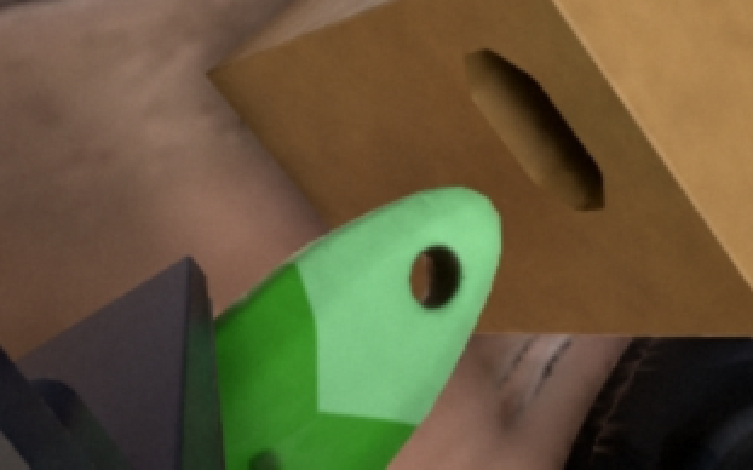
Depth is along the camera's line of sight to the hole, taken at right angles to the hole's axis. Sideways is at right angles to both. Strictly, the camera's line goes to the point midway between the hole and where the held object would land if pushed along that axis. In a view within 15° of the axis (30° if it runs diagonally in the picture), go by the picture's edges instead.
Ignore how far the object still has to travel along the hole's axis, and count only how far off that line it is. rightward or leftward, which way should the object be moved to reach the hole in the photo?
leftward
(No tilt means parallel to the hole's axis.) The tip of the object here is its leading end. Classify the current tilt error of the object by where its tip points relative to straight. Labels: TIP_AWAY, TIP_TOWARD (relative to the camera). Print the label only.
TIP_AWAY
